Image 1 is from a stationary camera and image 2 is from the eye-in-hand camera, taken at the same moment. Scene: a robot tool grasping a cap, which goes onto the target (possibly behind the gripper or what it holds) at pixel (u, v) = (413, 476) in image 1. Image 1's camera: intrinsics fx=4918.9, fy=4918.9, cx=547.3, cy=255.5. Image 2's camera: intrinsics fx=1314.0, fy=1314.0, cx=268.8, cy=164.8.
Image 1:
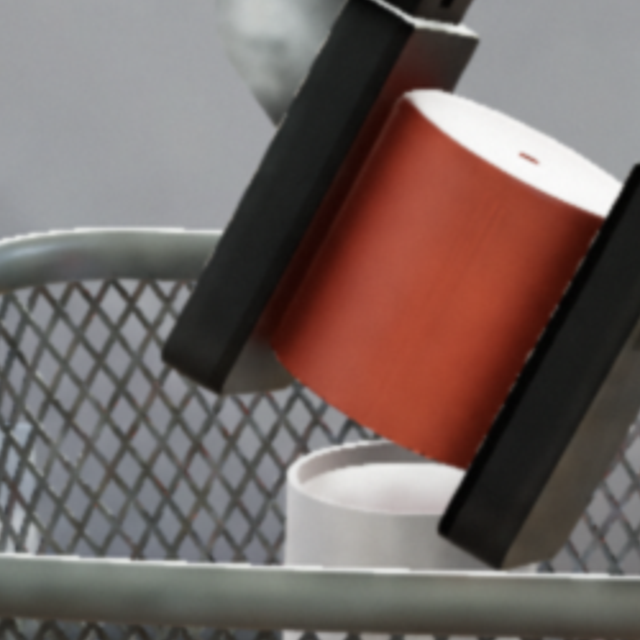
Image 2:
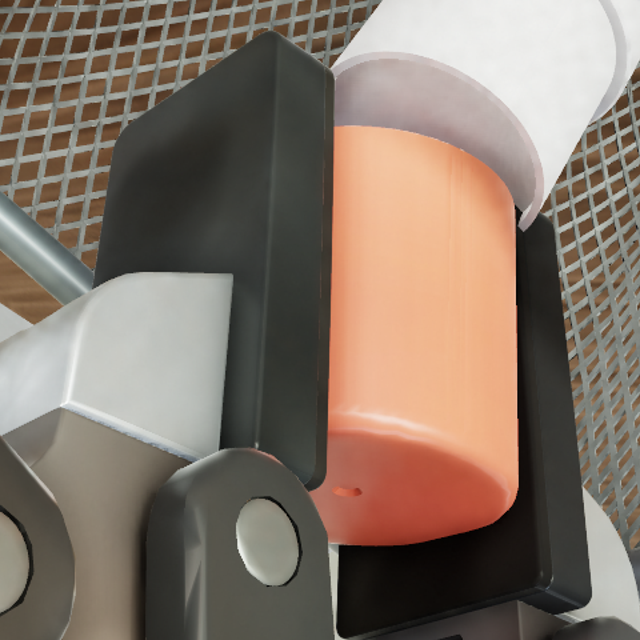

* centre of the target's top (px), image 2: (423,155)

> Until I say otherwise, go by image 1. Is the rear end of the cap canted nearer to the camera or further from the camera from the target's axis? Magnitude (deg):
1 degree further

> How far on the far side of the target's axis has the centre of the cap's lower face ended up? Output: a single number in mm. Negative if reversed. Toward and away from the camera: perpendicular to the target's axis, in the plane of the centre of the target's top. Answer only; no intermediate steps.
-2.4

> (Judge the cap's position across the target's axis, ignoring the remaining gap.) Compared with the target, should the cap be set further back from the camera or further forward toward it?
Further back
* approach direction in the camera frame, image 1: [-0.03, 0.97, 0.26]
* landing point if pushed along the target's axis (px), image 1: (396,483)
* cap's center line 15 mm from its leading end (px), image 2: (353,365)
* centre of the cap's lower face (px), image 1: (398,403)
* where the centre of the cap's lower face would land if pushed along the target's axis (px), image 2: (398,158)
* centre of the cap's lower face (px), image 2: (362,212)

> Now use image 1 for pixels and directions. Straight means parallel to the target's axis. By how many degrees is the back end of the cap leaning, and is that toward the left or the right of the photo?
26°, toward the right.

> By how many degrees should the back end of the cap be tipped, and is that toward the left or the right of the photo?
26°, toward the left.

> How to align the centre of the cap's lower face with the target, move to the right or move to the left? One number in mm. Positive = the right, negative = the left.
1.5

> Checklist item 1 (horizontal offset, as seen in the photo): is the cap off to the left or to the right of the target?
Left
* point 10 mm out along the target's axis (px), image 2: (375,227)
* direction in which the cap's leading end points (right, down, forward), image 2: [0.09, -0.83, 0.56]
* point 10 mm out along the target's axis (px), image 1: (415,371)
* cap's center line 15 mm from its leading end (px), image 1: (474,261)

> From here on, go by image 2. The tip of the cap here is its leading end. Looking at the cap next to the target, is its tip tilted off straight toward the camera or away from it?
Its tip is tilted off toward the camera.

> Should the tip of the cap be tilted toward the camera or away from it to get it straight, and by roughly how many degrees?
Away from the camera, 2°
